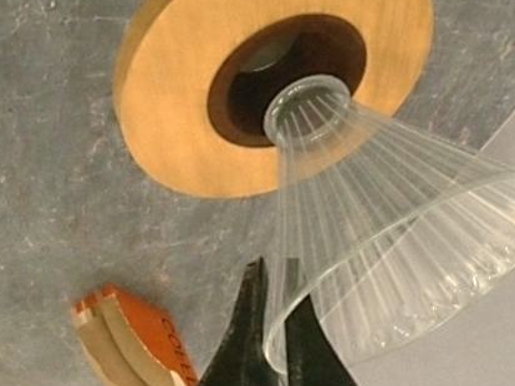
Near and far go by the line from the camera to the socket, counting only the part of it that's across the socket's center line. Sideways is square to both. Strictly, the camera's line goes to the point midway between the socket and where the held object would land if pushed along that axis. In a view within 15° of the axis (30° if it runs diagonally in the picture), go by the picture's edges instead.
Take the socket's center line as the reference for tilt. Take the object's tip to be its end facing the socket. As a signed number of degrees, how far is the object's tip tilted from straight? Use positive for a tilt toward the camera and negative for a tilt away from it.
-3°
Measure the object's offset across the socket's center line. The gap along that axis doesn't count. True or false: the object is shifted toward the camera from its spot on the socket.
False
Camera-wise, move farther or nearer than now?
Nearer
